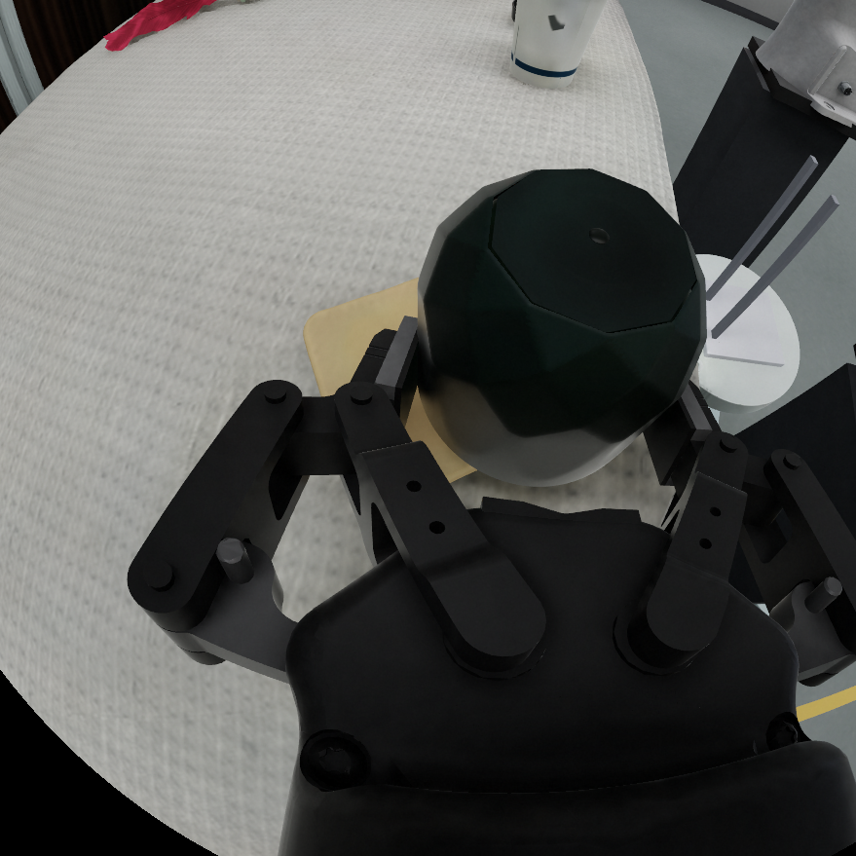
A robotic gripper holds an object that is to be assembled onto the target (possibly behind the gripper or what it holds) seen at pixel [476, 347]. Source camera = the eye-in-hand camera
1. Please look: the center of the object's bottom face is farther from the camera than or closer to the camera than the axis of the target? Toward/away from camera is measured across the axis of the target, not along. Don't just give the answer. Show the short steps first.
Lower end at [534, 371], target at [476, 347]
Gap along the axis ≈ 9.8 mm
Pushed straight on, it lands at [529, 383]
Its miss has a component of 17.7 px closer to the camera
Scale that way ≈ 2.56 px/mm
Offset = 17.7 / 2.56 = 6.9 mm
So: Closer
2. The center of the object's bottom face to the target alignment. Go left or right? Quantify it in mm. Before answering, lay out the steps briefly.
Lower end at [534, 371], target at [476, 347]
Gap along the axis ≈ 9.8 mm
Pushed straight on, it lands at [529, 383]
Its miss has a component of 61.2 px right
Scale that way ≈ 2.88 px/mm
Offset = 61.2 / 2.88 = 21.2 mm
So: 21.2 mm left
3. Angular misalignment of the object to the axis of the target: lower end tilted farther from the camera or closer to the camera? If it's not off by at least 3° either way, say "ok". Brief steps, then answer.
Lower end at [534, 371]
50 mm back along its center line: [576, 281]
If it were straight, that would be at [577, 283]
The difference has a component of 1.9 px farther from the camera
At about 3.31 px/mm, that's 1.9 / 3.31 = 0.6 mm
Its top leans asin(0.6 / 50) = 1° that way, so its lower end points closer to the camera
So: ok
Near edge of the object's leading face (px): [502, 481]
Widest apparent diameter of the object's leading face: 229 px
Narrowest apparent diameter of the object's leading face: 204 px
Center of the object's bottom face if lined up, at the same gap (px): [479, 333]
